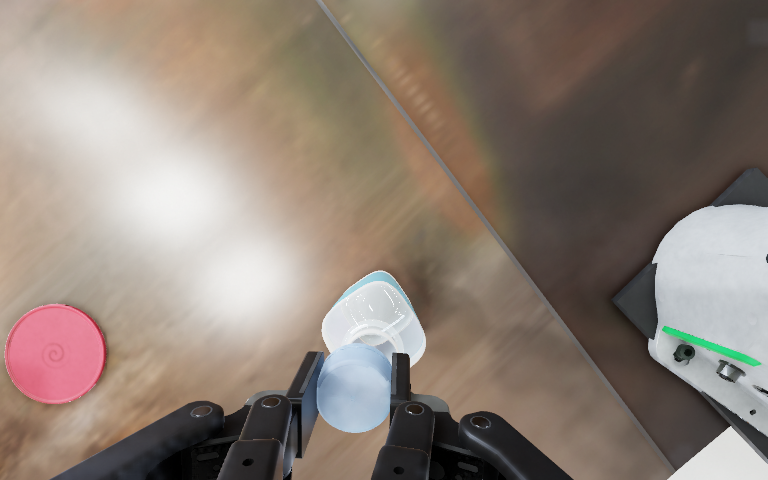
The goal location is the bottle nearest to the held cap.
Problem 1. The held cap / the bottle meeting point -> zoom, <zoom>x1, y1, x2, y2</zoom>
<zoom>320, 300, 450, 430</zoom>
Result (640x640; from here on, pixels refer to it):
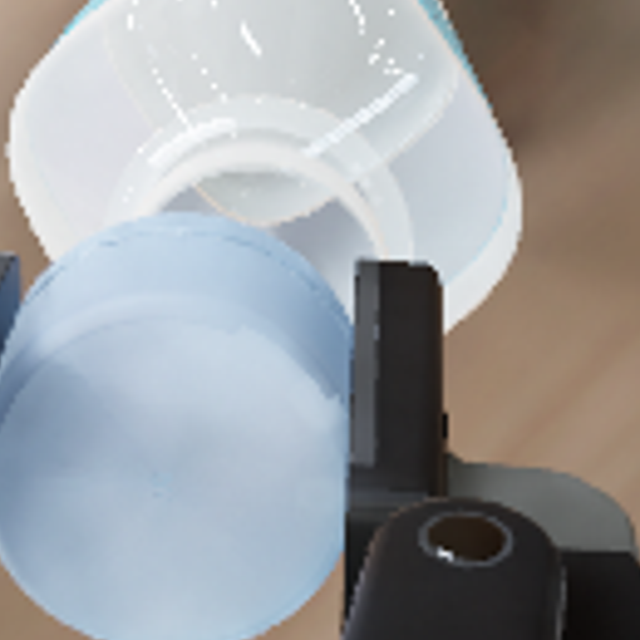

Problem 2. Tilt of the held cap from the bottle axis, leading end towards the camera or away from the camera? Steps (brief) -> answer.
If it were straight, the held cap would be seen about 20° from end-on
It's seen about 29° from end-on
Its tail end leans 29 - 20 = 9° away from the camera, so its leading end points towards the camera
Final answer: towards

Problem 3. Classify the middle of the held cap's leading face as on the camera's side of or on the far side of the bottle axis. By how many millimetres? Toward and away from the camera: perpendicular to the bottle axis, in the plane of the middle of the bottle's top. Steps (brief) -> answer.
Leading end at [184, 381], bottle at [251, 302]
Gap along the axis ≈ 16.9 mm
Pushed straight on, it lands at [196, 318]
Its miss has a component of 24.0 px away from the camera
Scale that way ≈ 10.61 px/mm
Offset = 24.0 / 10.61 = 2.3 mm
Final answer: far side, 2.3 mm
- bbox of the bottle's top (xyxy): [110, 160, 393, 444]
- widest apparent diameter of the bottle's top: 285 px
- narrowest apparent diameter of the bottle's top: 279 px
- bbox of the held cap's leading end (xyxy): [5, 210, 365, 548]
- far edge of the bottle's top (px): [230, 443]
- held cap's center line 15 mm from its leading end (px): [166, 478]
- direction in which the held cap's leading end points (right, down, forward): [0.03, -0.15, 0.99]
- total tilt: 9°
